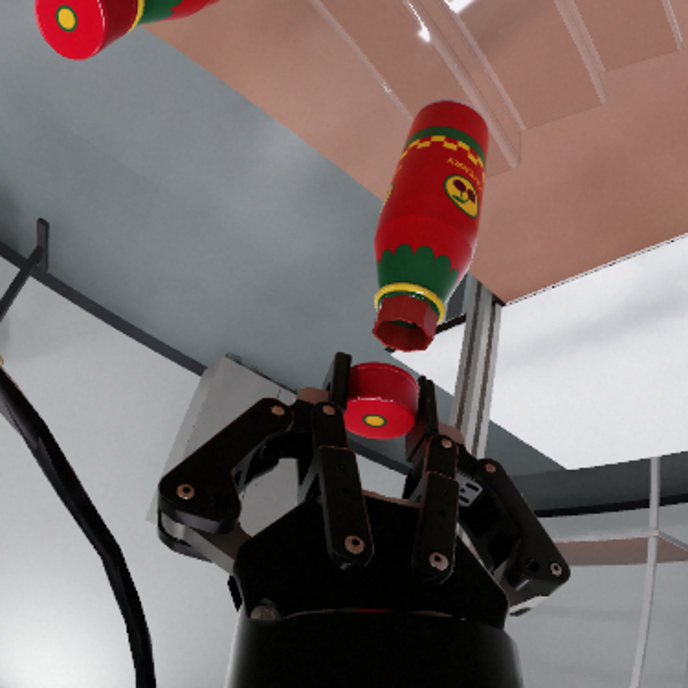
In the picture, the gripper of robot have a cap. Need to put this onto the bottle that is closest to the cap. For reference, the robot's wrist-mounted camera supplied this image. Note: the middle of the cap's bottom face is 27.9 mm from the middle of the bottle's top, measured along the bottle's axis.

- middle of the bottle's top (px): (402, 336)
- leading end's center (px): (379, 385)
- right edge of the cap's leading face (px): (418, 391)
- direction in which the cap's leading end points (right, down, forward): [0.11, -0.74, 0.66]
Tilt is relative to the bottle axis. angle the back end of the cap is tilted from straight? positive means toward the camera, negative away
+10°
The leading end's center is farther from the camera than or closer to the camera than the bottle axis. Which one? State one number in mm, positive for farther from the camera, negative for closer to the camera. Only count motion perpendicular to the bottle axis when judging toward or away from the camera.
0.5
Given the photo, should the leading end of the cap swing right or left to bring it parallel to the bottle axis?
right
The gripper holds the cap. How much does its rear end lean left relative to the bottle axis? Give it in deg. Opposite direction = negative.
-6
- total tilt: 12 degrees
